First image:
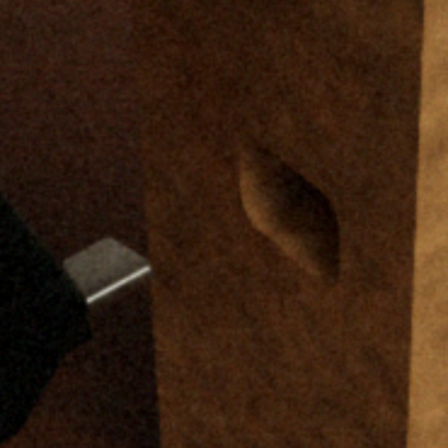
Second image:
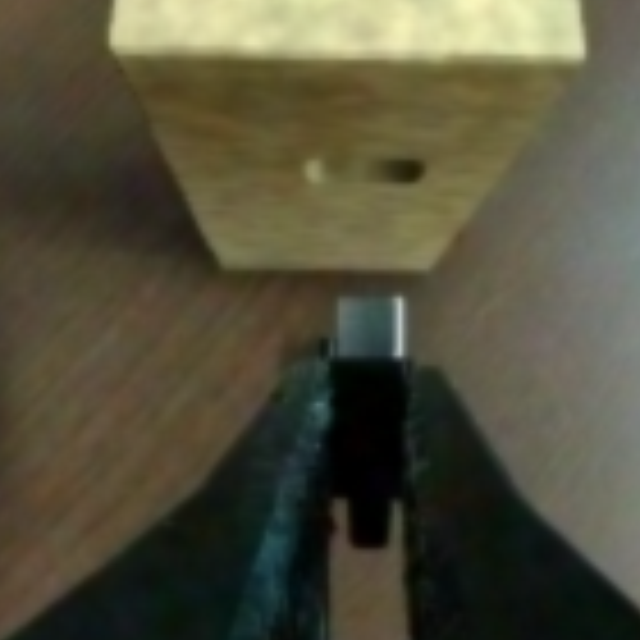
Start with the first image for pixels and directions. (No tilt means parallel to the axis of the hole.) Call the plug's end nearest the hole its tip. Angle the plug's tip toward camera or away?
away

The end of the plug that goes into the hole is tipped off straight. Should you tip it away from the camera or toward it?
away

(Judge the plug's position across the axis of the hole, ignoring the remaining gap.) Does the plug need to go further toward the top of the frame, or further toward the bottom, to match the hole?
Further toward the bottom

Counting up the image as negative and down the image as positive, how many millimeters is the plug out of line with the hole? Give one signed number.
-2.2 mm

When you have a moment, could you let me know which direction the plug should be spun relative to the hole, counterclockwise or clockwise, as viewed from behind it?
Clockwise

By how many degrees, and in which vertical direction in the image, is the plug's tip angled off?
4° up

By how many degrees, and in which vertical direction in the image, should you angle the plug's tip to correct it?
4° down

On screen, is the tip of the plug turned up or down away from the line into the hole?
up

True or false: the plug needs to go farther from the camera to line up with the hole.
True

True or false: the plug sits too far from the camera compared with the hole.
False

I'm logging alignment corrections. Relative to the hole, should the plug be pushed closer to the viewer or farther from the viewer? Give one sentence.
It should be pushed farther from the viewer.
